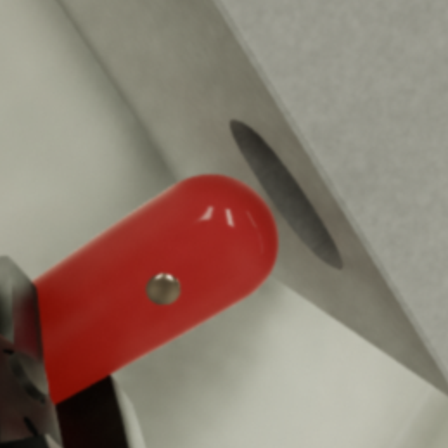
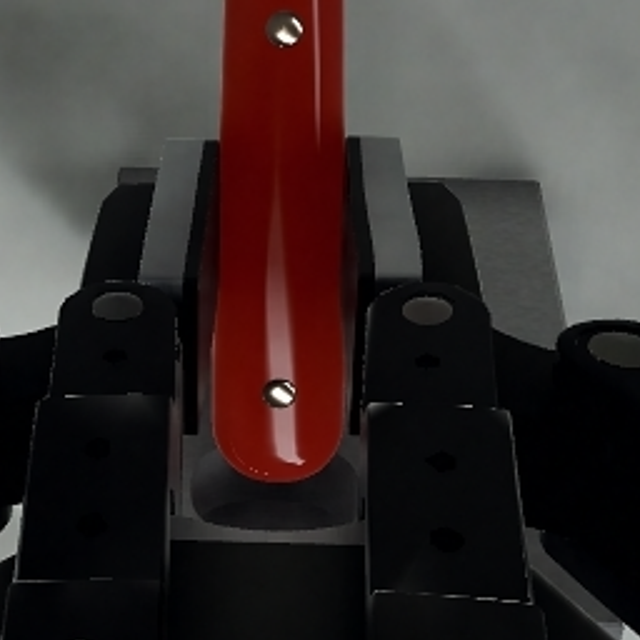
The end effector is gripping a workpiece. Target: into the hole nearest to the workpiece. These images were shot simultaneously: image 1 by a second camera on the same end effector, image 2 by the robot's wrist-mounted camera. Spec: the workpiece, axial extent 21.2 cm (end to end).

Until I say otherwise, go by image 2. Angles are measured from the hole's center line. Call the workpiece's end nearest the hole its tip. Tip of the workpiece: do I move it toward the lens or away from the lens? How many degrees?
Away from the lens, 16.9°
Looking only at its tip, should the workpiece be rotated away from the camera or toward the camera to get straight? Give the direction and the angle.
Away from the camera, 16.9°
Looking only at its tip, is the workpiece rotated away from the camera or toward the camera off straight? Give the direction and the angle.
Toward the camera, 16.9°
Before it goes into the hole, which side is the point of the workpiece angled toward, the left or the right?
It's angled toward the right.
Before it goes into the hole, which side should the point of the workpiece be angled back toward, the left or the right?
It should be angled back toward the left.
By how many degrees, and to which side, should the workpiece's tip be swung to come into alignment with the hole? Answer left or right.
2.1 degrees, left
